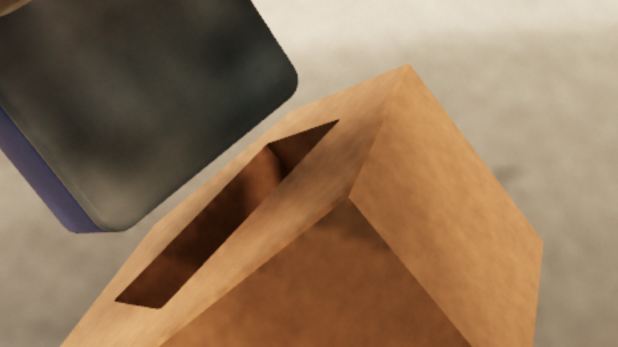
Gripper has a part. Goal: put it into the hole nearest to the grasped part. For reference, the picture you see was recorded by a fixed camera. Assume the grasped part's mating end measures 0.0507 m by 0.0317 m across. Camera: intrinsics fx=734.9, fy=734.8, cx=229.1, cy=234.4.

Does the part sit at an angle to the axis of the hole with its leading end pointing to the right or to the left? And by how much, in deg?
6 deg left

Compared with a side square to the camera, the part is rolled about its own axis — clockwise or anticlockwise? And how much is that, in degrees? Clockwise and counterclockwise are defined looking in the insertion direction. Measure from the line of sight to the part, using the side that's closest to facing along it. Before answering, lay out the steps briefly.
Across its leading end, its midline runs from (97, 238) to (267, 101)
Square to the camera, that would run from (92, 233) to (281, 98)
So it's rolled about 21° anticlockwise
Answer: 21 deg anticlockwise

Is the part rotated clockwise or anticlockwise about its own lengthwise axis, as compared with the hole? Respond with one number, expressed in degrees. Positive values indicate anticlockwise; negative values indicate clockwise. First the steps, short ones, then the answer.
Across its leading end, its midline runs from (97, 238) to (267, 101)
Matched to the hole, that would run from (96, 238) to (267, 101)
So it's rolled about 1° anticlockwise
Answer: 1

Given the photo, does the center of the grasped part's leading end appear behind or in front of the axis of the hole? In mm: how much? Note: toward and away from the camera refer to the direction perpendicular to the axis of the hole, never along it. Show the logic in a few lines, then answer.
Leading end at (186, 166), hole at (221, 214)
Gap along the axis ≈ 11.7 mm
Pushed straight in, it lands at (223, 207)
Its miss has a component of 3.6 px away from the viewer
Scale that way ≈ 1.05 px/mm
Offset = 3.6 / 1.05 = 3.4 mm
Answer: 3.4 mm behind
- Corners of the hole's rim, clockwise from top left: (267, 143), (341, 118), (160, 310), (113, 301)
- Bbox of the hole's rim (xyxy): [113, 118, 341, 310]
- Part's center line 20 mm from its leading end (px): (128, 84)
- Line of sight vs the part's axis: 81 deg
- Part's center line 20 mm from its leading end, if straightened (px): (120, 91)
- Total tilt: 6 deg
